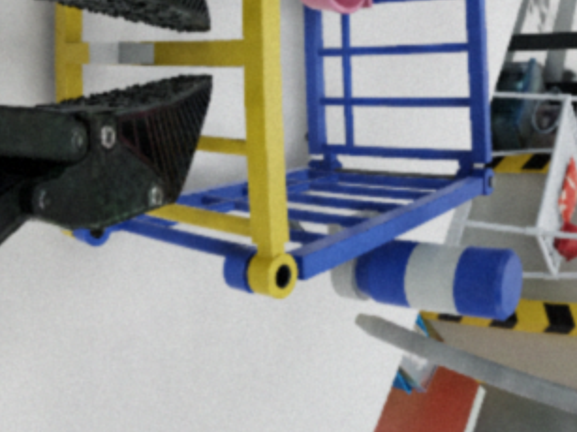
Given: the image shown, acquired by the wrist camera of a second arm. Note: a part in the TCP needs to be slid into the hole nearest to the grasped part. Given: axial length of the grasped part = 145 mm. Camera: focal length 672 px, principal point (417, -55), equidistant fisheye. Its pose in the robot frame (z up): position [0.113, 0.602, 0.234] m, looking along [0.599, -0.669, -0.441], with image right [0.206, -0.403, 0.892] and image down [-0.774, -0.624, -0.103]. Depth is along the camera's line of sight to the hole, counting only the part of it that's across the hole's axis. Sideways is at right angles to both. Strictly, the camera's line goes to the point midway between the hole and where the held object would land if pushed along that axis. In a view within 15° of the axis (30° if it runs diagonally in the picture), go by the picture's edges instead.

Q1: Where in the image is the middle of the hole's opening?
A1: (283, 276)

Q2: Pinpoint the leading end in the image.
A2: (358, 318)

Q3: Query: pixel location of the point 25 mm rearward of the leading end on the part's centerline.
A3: (439, 353)

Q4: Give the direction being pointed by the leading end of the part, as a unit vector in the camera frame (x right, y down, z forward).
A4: [-0.87, -0.14, 0.47]

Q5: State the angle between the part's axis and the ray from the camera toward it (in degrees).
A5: 66

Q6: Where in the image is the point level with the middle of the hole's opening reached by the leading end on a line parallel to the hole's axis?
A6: (286, 303)

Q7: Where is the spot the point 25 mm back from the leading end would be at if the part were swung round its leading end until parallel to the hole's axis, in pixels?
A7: (441, 333)

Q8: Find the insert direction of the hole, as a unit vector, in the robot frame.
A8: [0.00, 0.00, -1.00]

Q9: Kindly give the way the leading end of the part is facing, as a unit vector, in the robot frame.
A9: [0.21, 0.12, -0.97]

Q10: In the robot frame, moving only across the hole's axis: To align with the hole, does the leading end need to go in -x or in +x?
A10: +x

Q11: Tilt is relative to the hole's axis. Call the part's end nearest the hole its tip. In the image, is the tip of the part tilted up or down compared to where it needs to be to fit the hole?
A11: up

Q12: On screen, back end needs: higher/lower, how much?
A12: Higher, 13°
